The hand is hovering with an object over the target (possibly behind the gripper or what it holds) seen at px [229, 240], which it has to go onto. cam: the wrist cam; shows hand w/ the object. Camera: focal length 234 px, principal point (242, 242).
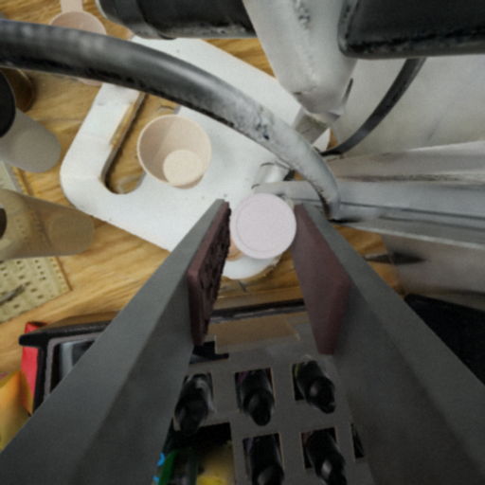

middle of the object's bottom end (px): (262, 227)
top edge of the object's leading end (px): (261, 196)
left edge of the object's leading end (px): (230, 228)
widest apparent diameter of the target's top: 42 px
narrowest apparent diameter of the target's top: 41 px
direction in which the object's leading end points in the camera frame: [0.03, 0.09, 1.00]
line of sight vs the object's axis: 9°
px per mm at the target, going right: 2.0
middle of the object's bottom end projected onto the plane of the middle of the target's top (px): (251, 233)
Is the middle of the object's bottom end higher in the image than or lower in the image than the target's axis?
higher
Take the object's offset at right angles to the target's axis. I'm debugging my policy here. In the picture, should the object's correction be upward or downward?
Downward
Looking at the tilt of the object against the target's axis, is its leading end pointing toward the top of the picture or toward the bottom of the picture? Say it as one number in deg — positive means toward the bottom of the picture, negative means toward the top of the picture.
+4
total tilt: 8°
